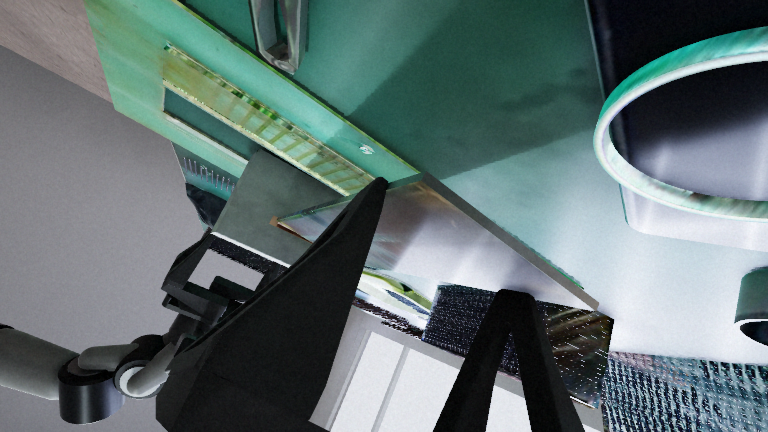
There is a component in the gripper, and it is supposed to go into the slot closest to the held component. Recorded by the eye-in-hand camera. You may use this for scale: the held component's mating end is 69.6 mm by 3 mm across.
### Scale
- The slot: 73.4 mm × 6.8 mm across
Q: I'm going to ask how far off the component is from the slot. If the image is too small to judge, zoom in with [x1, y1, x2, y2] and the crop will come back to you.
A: [240, 70, 590, 420]
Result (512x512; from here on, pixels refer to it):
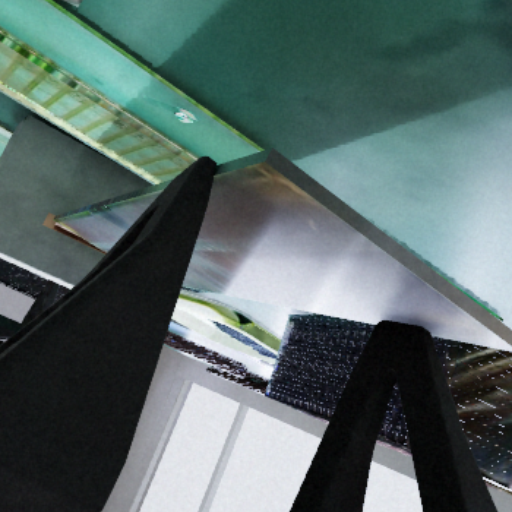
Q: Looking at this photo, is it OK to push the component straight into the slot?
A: Not yet. Tilt the component's back end 5° further from the camera, pivoting on its leading end. Twist it 7° anticlockwise, as seen from its back end. Shift the component 6 mm further from the camera. Then slide it straight in.
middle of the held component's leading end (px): [103, 248]
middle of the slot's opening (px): [109, 249]
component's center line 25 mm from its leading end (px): [113, 249]
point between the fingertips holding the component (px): [305, 248]
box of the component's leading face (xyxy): [53, 215, 151, 280]
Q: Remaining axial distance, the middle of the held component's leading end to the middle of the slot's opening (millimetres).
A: Unclear at this size: about 0 to 33 mm. A closer look would settle it.
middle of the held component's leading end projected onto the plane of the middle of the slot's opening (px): [100, 248]
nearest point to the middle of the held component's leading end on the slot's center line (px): [113, 249]
